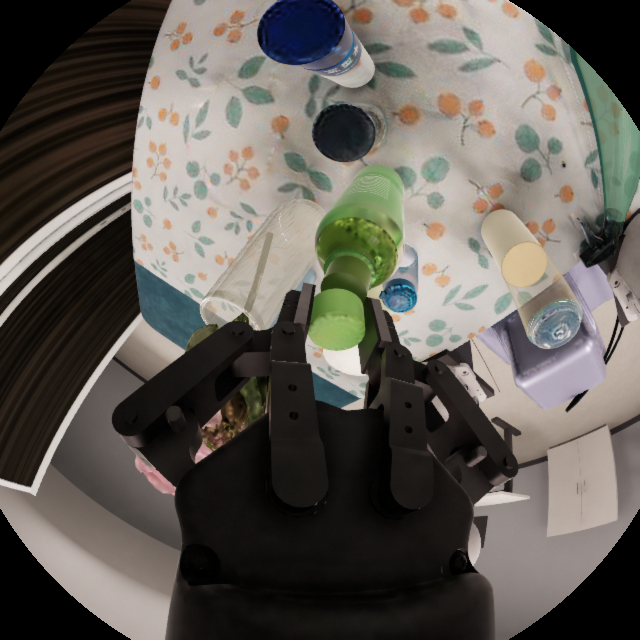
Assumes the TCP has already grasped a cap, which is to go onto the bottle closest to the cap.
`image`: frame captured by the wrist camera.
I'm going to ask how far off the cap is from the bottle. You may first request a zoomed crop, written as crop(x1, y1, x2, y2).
crop(280, 240, 380, 340)
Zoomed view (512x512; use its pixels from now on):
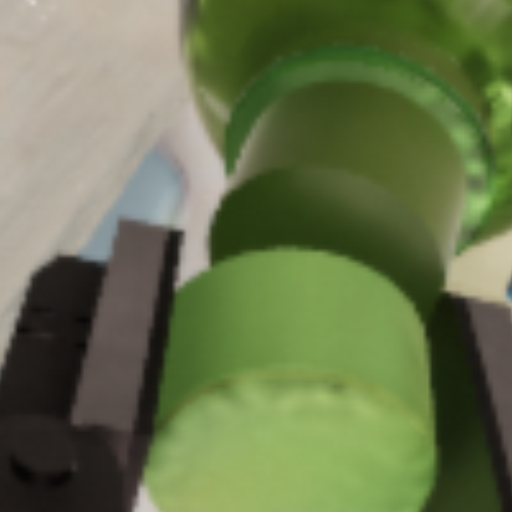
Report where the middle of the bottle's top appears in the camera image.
(323, 267)
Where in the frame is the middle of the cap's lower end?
(288, 355)
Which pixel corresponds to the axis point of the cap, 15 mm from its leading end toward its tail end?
(288, 461)
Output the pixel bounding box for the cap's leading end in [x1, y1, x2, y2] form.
[149, 247, 426, 448]
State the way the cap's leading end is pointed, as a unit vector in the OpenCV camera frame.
[0.04, -0.72, 0.69]
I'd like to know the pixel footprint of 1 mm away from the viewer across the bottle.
7.0
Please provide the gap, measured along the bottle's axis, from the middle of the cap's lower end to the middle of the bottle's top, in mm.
8.1 mm
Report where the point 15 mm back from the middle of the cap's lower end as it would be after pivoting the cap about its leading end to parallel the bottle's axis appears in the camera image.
(251, 458)
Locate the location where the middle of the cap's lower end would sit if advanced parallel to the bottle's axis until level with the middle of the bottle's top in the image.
(305, 305)
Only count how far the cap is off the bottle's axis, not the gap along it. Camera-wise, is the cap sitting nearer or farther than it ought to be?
farther
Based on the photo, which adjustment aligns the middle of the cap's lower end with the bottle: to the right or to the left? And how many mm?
right, 0.4 mm
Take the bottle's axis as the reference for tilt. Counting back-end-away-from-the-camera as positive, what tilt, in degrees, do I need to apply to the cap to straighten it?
4 degrees
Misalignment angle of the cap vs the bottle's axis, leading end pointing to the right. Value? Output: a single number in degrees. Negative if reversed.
-13
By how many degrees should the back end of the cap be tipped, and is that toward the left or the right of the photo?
13°, toward the left.
